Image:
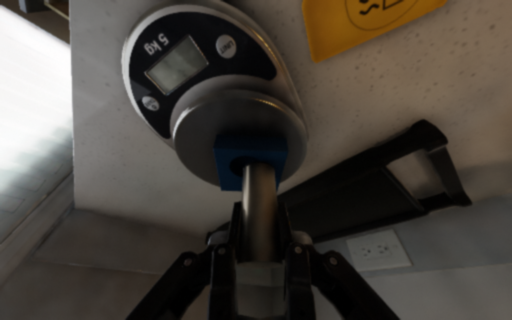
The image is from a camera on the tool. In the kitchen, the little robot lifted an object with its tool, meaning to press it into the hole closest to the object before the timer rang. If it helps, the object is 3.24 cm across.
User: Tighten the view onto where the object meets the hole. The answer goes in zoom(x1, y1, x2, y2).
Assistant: zoom(190, 130, 360, 300)
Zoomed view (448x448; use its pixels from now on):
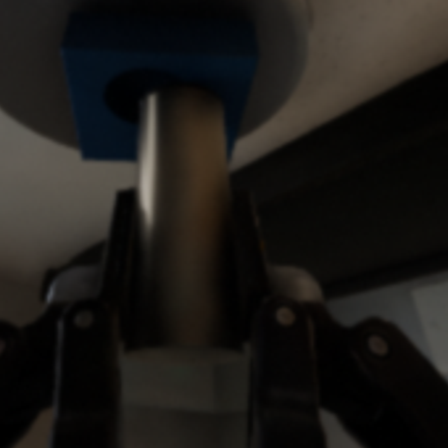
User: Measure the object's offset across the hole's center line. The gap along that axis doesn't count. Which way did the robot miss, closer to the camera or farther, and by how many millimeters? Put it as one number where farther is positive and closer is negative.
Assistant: +3 mm
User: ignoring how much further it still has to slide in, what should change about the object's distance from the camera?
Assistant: make it closer
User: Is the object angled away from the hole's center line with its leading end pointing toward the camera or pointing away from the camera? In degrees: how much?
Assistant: 2 degrees toward
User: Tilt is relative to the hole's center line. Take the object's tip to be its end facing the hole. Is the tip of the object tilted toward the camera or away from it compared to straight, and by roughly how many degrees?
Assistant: Toward the camera, 2°
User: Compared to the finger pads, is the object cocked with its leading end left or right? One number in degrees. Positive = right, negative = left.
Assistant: 0
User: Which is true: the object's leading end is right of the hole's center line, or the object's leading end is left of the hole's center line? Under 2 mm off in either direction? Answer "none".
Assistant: right
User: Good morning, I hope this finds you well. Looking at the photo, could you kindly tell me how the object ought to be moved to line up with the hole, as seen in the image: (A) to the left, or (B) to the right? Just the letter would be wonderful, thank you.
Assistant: A
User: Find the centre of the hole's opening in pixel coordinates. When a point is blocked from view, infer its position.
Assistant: x=149, y=99
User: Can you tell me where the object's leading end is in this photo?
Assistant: x=181, y=108
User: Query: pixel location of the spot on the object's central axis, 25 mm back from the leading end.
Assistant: x=181, y=166
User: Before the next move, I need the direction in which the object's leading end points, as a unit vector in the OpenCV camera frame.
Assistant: [0.00, -0.76, 0.65]
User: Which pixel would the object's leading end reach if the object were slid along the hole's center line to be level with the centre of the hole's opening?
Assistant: x=181, y=105
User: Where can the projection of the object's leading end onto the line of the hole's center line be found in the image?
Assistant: x=148, y=102
